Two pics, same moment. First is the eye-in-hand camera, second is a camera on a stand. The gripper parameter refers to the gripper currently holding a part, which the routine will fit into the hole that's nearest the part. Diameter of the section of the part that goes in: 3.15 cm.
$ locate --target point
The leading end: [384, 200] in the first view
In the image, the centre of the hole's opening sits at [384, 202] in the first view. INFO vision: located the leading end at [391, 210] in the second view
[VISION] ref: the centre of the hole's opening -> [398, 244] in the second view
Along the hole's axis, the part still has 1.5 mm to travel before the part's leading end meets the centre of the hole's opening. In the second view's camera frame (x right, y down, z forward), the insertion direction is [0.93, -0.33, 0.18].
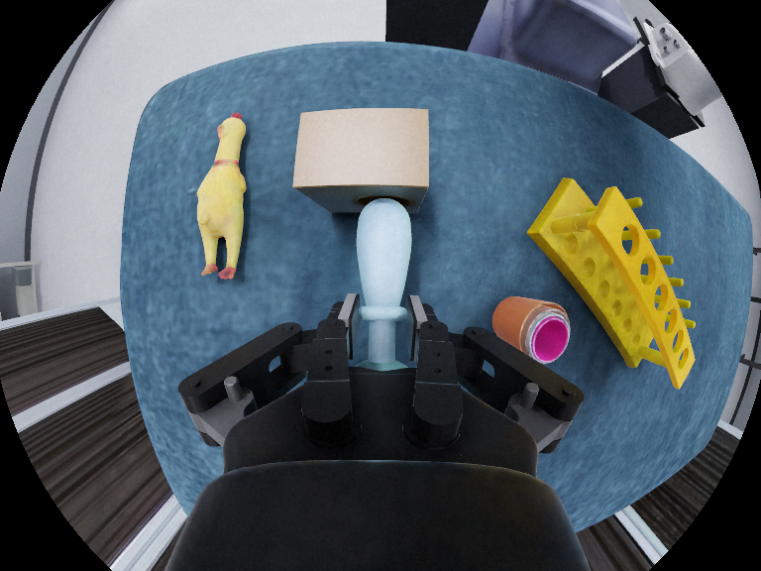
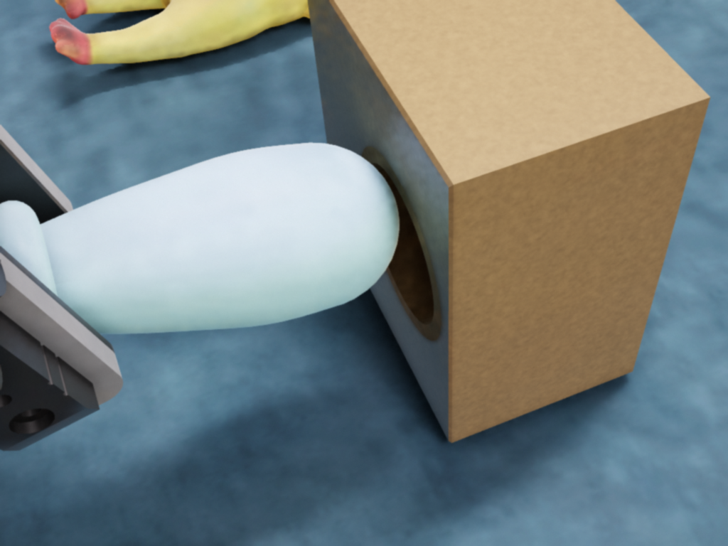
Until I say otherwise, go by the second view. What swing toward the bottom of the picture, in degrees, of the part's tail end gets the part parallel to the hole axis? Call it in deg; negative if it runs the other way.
6
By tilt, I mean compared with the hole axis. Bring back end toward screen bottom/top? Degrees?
Toward screen bottom, 6°
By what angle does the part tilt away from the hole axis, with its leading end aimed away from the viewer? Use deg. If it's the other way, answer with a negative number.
10
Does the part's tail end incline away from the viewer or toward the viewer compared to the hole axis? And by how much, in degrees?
Toward, 10°
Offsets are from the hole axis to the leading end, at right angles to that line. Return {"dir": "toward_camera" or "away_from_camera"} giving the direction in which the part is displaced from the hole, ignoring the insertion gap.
{"dir": "toward_camera"}
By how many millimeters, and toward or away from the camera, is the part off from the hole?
9.7 mm toward the camera.
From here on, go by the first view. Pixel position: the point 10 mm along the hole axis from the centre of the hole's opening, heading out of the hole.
[383, 217]
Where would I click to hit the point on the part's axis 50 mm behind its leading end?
[383, 283]
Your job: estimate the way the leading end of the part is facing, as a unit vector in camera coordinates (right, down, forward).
[0.02, -0.99, 0.11]
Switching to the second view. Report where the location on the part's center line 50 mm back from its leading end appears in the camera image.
[127, 264]
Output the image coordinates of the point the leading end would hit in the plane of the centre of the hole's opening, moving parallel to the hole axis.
[398, 208]
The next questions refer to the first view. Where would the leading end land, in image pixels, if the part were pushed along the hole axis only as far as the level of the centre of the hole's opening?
[384, 198]
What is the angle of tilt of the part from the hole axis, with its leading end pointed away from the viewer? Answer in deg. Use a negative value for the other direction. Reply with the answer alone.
12
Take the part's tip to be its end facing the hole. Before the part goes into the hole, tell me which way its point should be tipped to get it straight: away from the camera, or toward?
Toward
